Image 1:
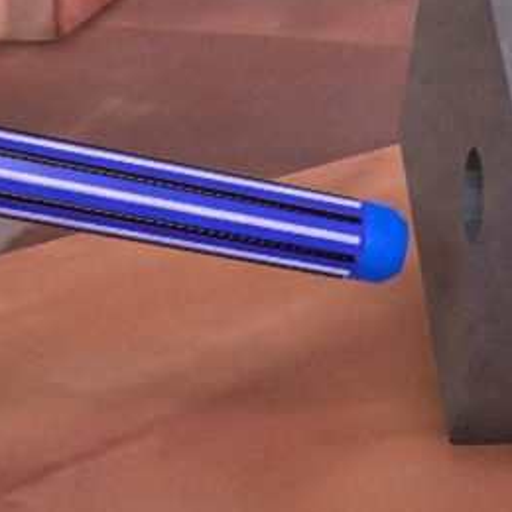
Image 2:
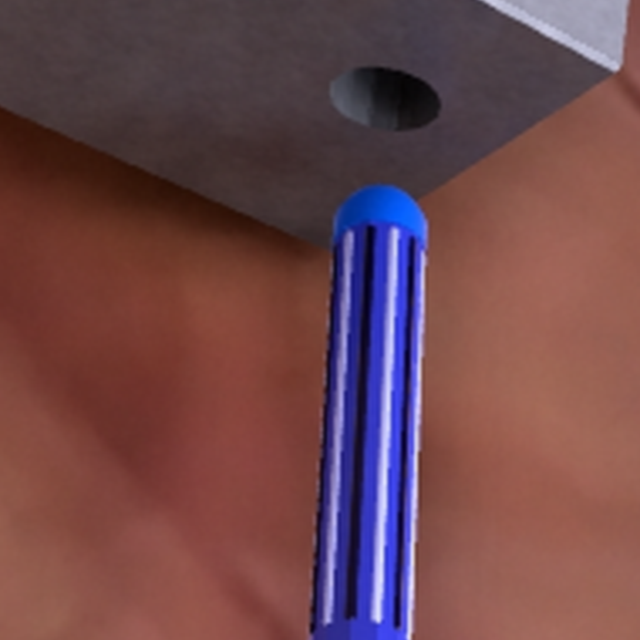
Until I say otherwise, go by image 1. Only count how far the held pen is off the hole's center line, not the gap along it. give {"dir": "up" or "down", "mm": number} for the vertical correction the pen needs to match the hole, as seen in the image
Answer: {"dir": "up", "mm": 4}
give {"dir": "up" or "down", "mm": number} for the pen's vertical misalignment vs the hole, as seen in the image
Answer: {"dir": "down", "mm": 4}
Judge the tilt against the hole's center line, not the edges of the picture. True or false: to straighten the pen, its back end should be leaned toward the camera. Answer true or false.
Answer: false
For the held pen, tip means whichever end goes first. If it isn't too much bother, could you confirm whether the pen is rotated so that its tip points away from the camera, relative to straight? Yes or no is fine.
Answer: Yes
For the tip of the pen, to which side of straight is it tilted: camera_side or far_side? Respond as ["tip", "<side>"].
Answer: ["tip", "far_side"]
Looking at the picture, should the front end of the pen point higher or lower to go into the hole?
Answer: higher
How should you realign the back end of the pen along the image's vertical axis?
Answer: Tilt it down
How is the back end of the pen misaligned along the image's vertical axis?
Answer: Tilted up
